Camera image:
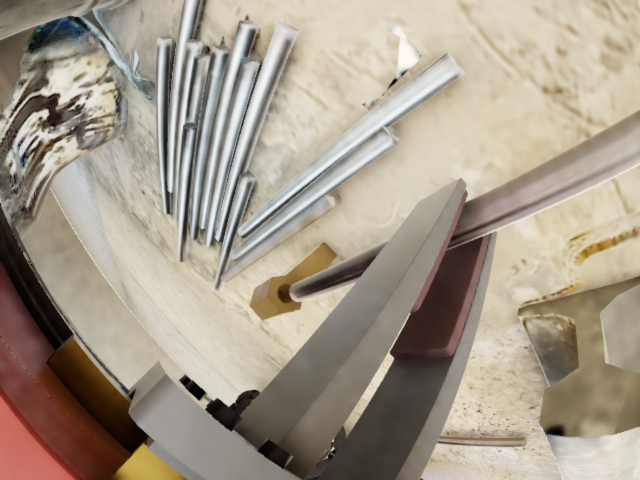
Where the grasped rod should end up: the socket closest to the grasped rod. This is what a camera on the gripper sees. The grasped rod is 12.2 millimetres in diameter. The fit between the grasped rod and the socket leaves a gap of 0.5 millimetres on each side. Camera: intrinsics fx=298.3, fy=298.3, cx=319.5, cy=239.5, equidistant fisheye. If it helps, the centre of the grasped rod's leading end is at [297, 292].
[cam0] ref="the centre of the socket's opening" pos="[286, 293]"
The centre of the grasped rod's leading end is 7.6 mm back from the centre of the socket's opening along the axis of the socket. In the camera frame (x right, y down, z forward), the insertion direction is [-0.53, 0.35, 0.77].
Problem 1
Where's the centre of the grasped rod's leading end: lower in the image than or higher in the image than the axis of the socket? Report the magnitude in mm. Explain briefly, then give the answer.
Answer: Leading end at [297, 292], socket at [286, 293]
Gap along the axis ≈ 7.6 mm
Pushed straight in, it lands at [291, 295]
Its miss has a component of 3.6 px down in the image
Scale that way ≈ 1.5 px/mm
Offset = 3.6 / 1.5 = 2.4 mm
Answer: 2.4 mm lower
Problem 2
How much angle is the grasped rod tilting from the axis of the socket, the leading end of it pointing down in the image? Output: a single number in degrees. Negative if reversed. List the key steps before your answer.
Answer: Leading end at [297, 292]
50 mm back along its center line: [340, 275]
If it were straight, that would be at [342, 271]
The difference has a component of 2.6 px down in the image
At about 1.95 px/mm, that's 2.6 / 1.95 = 1.3 mm
Its tail end leans asin(1.3 / 50) = 1° that way, so its leading end points up in the image
Answer: -1
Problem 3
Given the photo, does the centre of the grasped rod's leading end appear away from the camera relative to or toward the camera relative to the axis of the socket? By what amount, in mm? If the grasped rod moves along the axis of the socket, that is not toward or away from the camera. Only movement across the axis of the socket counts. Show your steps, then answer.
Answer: Leading end at [297, 292], socket at [286, 293]
Gap along the axis ≈ 7.6 mm
Pushed straight in, it lands at [291, 295]
Its miss has a component of 4.2 px away from the camera
Scale that way ≈ 1.31 px/mm
Offset = 4.2 / 1.31 = 3.2 mm
Answer: 3.2 mm away
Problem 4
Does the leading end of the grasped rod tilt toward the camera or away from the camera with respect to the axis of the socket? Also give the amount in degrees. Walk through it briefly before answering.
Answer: Leading end at [297, 292]
50 mm back along its center line: [340, 275]
If it were straight, that would be at [342, 271]
The difference has a component of 3.1 px toward the camera
At about 1.5 px/mm, that's 3.1 / 1.5 = 2.1 mm
Its tail end leans asin(2.1 / 50) = 2° that way, so its leading end points away from the camera
Answer: 2° away
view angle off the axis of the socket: 29°
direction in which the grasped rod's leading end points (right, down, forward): [-0.51, 0.32, 0.80]
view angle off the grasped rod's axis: 28°
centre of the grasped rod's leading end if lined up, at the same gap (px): [291, 291]
